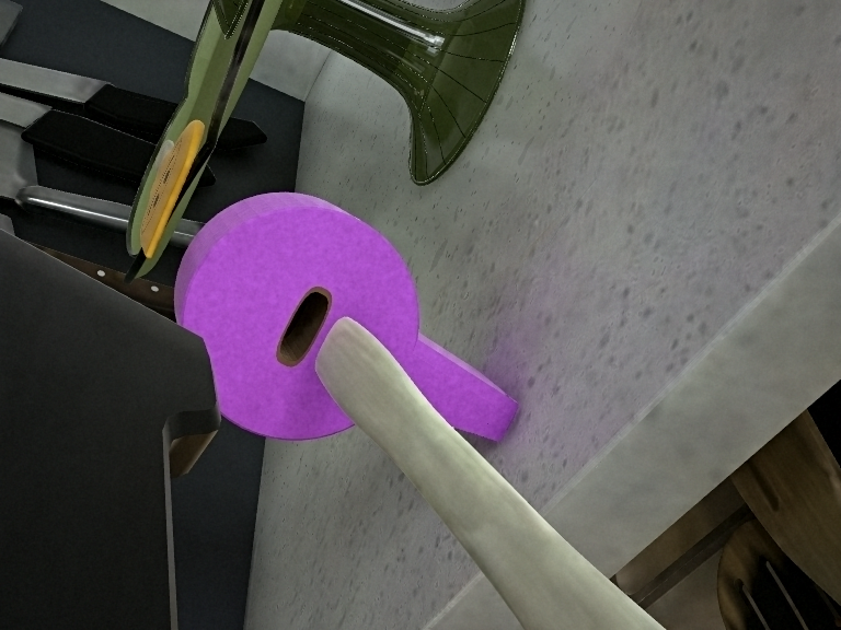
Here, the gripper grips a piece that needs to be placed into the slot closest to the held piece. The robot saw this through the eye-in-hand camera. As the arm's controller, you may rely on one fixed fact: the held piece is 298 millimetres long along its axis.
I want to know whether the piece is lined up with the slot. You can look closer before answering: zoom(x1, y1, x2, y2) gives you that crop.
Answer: zoom(200, 230, 400, 430)
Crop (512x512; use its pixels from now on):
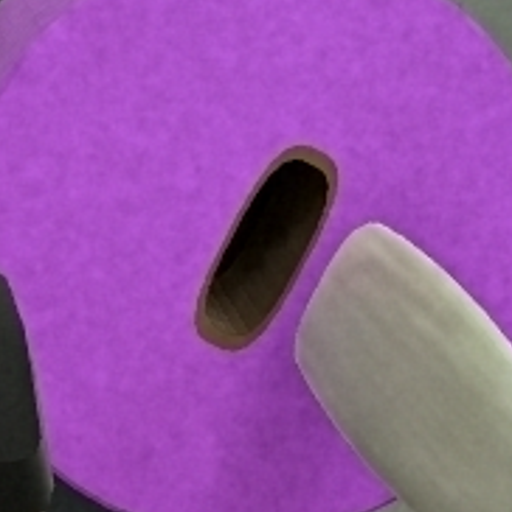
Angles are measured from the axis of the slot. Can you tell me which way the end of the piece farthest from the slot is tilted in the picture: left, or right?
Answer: Right
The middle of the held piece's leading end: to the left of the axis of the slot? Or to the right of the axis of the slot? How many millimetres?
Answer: Right, 4.6 mm
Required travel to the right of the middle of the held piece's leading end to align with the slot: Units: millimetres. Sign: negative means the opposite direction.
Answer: -4.6
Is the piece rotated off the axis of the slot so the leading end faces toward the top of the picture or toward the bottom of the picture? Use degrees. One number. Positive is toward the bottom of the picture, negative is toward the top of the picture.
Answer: -3
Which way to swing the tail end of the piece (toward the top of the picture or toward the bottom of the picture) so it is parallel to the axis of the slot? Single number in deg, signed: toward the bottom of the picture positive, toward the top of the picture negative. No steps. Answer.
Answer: -3
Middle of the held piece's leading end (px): x=335, y=286
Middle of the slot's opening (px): x=266, y=248
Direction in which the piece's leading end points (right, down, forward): [-0.33, -0.27, 0.91]
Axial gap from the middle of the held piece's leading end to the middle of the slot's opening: 18.9 mm
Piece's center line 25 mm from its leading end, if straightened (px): x=382, y=344
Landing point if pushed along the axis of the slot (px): x=304, y=247
